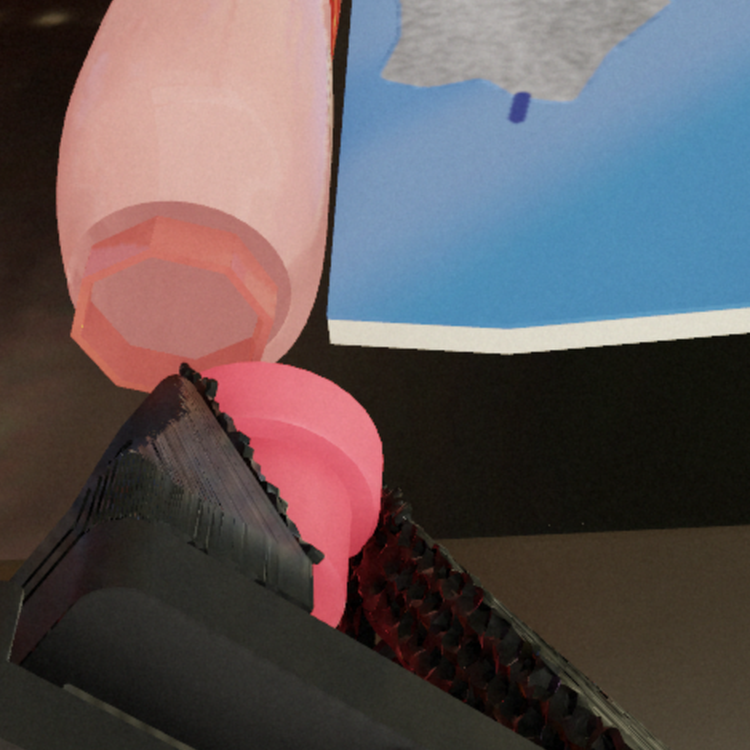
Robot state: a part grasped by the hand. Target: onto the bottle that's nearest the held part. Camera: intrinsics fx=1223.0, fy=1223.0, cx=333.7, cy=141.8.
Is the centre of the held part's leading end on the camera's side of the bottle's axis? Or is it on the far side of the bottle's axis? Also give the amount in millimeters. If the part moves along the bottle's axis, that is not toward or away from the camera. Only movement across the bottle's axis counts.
17 mm to the far side

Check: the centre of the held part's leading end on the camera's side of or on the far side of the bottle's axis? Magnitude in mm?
17 mm to the far side

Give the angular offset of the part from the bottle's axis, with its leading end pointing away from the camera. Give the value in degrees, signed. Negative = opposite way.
4.9

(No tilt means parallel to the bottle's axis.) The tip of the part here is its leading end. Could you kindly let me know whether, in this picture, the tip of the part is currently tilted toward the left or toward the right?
The tip is tilted toward the right.

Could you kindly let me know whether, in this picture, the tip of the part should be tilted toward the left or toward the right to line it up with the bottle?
The tip should be tilted toward the left.

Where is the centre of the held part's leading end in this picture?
(264, 454)

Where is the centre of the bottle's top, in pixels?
(170, 330)

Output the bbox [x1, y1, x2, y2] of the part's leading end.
[146, 362, 382, 539]

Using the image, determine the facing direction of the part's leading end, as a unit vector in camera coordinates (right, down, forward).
[0.06, -0.49, 0.87]

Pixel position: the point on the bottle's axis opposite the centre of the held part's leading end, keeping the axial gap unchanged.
(164, 358)

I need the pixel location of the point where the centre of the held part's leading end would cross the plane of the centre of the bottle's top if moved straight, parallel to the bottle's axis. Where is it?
(267, 425)
